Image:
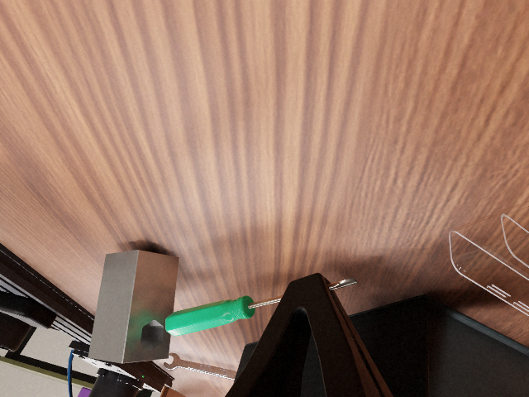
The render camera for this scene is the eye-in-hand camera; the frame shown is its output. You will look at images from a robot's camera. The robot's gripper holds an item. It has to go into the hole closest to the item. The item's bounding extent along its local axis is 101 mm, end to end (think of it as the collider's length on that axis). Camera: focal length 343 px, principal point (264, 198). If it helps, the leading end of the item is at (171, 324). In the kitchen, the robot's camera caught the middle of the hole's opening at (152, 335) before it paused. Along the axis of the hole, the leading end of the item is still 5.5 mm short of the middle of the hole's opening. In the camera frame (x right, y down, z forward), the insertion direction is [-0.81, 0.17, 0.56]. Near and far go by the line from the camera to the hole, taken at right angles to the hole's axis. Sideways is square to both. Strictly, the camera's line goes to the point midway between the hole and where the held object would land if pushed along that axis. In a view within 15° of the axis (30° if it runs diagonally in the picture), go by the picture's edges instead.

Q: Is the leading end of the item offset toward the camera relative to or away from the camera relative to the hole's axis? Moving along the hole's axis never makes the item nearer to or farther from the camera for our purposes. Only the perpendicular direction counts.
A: away
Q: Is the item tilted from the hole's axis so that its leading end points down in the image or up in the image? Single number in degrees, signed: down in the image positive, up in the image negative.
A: 10
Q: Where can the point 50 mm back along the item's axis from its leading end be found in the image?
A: (247, 306)
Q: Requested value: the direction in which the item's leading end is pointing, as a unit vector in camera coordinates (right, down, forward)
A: [-0.79, 0.34, 0.51]
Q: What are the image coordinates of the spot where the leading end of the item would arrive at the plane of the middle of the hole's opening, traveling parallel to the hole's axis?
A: (164, 324)
